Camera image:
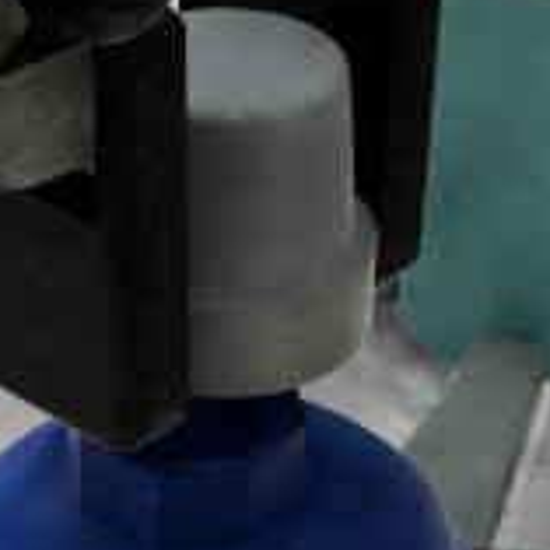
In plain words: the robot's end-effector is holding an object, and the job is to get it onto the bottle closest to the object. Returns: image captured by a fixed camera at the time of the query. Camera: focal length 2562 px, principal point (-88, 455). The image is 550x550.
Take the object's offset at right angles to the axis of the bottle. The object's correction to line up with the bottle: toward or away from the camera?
Toward
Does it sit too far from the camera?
Yes.
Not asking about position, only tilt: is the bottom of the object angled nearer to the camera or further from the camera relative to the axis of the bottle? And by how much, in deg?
6° nearer
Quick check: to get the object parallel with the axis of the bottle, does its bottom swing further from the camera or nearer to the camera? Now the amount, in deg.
6° further
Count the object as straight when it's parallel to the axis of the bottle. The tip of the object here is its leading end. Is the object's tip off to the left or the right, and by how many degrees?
The right, 2°
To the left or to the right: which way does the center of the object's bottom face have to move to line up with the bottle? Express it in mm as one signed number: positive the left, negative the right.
+2.2
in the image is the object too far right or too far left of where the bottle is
too far right
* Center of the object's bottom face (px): (218, 317)
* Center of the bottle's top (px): (186, 399)
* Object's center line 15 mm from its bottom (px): (222, 156)
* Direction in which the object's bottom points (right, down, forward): [0.04, 0.82, 0.57]
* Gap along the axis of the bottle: 3.9 mm
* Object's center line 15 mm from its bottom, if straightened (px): (227, 165)
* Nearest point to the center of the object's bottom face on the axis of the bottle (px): (188, 362)
